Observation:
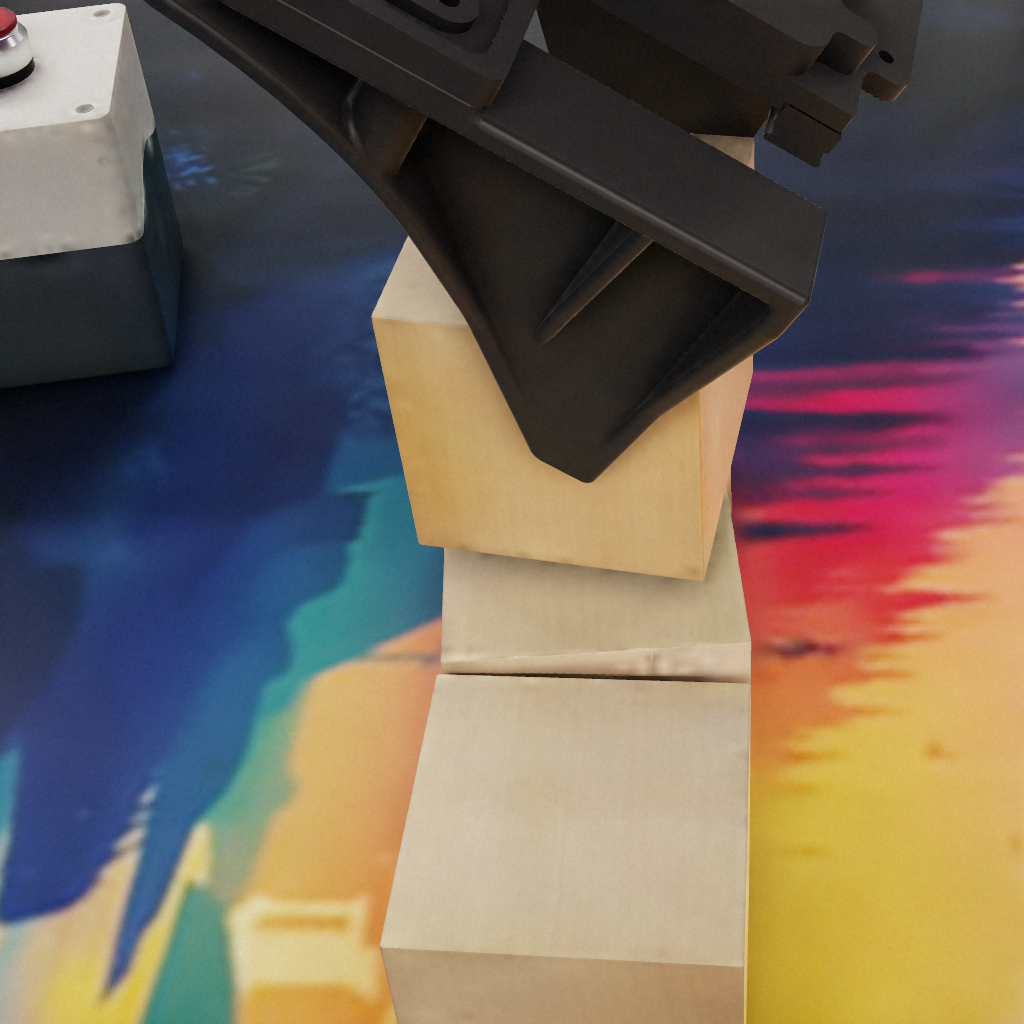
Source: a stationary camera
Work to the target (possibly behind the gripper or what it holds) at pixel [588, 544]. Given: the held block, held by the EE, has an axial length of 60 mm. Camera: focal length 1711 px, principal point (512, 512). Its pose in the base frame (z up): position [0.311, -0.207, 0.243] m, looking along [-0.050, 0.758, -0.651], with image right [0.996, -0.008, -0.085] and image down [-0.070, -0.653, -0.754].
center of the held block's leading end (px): (591, 456)
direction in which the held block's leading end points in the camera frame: [0.10, 0.67, 0.73]
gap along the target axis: 7.3 mm
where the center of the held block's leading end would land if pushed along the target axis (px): (593, 483)
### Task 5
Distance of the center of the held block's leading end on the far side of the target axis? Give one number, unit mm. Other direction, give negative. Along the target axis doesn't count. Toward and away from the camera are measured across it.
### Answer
18.5
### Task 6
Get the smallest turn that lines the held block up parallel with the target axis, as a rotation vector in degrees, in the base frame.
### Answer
[-7, 1, 0]
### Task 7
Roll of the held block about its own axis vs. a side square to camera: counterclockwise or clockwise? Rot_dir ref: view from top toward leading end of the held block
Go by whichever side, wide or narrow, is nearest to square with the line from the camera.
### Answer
clockwise
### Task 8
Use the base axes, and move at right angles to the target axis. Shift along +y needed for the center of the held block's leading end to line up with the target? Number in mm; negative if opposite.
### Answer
-18.5
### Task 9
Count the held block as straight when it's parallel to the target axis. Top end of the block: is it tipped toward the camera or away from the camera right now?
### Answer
toward
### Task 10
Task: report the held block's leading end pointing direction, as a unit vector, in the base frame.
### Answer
[0.02, 0.12, -0.99]
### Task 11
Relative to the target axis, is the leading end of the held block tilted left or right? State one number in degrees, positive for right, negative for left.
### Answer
1
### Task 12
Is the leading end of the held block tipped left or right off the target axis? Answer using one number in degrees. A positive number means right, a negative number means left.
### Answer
1
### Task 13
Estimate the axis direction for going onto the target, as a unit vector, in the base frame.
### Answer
[0.00, 0.00, -1.00]
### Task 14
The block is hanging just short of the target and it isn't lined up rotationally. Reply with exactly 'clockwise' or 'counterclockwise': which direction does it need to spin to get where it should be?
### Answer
counterclockwise
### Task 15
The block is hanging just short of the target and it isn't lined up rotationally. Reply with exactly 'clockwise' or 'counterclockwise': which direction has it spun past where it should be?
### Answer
clockwise
